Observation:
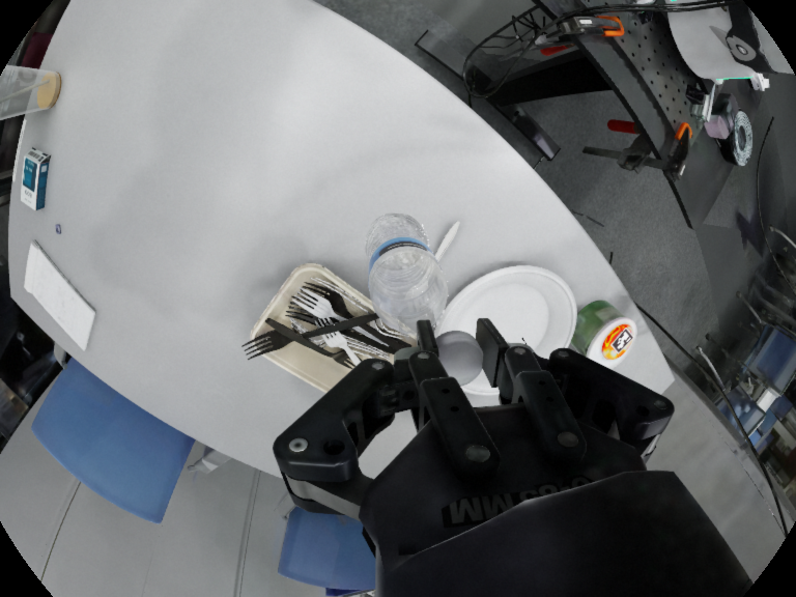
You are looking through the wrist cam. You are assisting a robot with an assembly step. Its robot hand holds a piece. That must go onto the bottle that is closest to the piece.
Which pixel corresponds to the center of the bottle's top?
(417, 327)
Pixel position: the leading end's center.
(452, 353)
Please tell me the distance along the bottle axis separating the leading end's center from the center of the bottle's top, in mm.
35.8 mm
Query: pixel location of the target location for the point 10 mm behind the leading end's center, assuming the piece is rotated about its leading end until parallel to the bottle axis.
(457, 365)
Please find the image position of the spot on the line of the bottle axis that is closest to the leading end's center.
(426, 362)
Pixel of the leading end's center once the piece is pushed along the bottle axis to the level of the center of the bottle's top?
(439, 319)
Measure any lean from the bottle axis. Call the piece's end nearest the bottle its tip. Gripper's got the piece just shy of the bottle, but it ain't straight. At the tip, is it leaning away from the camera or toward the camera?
Away
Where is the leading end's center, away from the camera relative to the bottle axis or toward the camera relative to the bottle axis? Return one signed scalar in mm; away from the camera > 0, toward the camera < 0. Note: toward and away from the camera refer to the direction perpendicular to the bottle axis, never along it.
-0.6
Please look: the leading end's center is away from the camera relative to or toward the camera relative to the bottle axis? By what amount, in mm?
toward, 0.6 mm
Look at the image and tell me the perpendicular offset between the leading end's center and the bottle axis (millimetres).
15.0 mm
